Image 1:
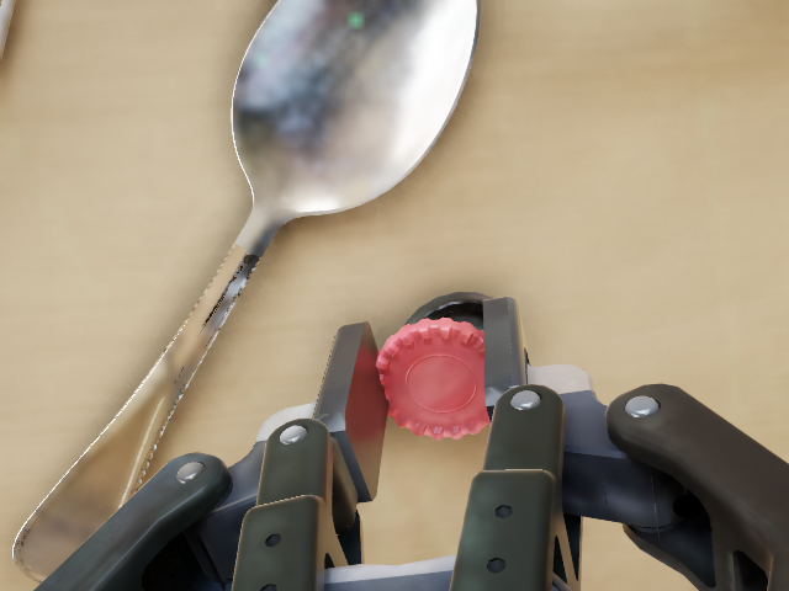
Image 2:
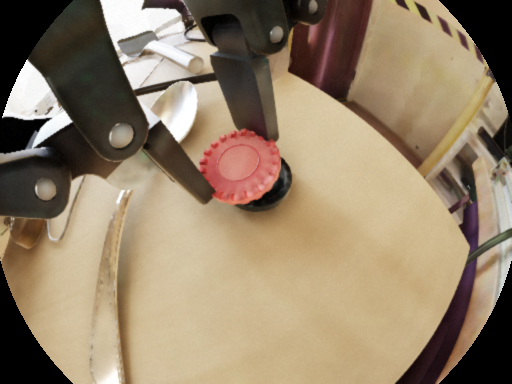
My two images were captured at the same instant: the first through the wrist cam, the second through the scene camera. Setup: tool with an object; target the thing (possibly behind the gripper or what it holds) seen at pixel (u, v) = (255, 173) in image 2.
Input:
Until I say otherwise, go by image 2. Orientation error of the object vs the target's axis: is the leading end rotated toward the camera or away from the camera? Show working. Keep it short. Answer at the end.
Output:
Leading end at (240, 167)
10 mm back along its center line: (232, 152)
If it were straight, that would be at (238, 149)
The difference has a component of 2.3 px toward the camera
At about 2.02 px/mm, that's 2.3 / 2.02 = 1.1 mm
Its rear end leans asin(1.1 / 10) = 6° that way, so its leading end points away from the camera
So: away
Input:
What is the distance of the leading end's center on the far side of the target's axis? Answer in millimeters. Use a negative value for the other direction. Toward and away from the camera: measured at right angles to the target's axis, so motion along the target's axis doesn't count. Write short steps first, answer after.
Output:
Image 2: leading end at (240, 167), target at (255, 173)
Image 1: leading end at (442, 374), target at (463, 358)
Let g be the gap along the axis, d the offset away from image 2's camera, and s the offset to the right in image 2
s ≈ -6.3 mm
In image 2 it looks 2.5 mm out along the axis: 0.61 g + 0.79 d + 0.05 s = 2.5
In image 1 it looks 1.9 mm out along the axis: 0.57 g - 0.58 d + 0.58 s = 1.9
Solving: g = 7.5 mm, d = -2.2 mm
So: -2.2
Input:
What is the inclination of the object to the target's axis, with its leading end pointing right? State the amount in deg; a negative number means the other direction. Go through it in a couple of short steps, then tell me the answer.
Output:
Leading end at (240, 167)
10 mm back along its center line: (232, 152)
If it were straight, that would be at (238, 149)
The difference has a component of 5.5 px left
At about 2.86 px/mm, that's 5.5 / 2.86 = 1.9 mm
Its rear end leans asin(1.9 / 10) = 11° that way, so its leading end points right
So: 11
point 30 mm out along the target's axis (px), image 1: (490, 434)
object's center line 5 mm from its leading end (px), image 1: (440, 386)
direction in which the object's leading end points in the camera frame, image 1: [0.11, -0.48, 0.87]
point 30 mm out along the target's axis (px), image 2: (256, 115)
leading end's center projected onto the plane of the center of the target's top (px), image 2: (241, 178)
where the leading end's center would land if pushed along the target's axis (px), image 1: (436, 357)
